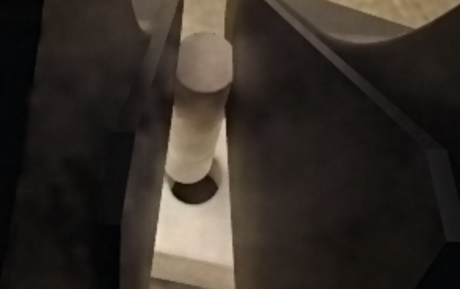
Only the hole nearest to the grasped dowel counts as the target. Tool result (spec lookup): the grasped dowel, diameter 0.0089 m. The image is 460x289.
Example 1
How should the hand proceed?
Swing the grasped dowel's top 4° to the left, pivoting on its lower end. Move the grasped dowel 1.0 mm to the right and 2.7 mm toward the viewer. Then guide it straight in.
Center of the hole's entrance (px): (194, 176)
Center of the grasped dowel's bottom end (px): (187, 159)
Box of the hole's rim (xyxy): [166, 149, 222, 204]
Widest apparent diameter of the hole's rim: 56 px
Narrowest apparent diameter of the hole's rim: 55 px
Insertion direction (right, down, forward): [-0.02, 0.47, 0.88]
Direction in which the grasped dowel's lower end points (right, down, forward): [-0.09, 0.45, 0.89]
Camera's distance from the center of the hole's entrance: 16.1 cm
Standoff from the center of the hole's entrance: 1.5 mm
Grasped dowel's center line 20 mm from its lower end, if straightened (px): (184, 123)
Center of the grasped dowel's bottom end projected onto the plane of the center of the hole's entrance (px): (187, 162)
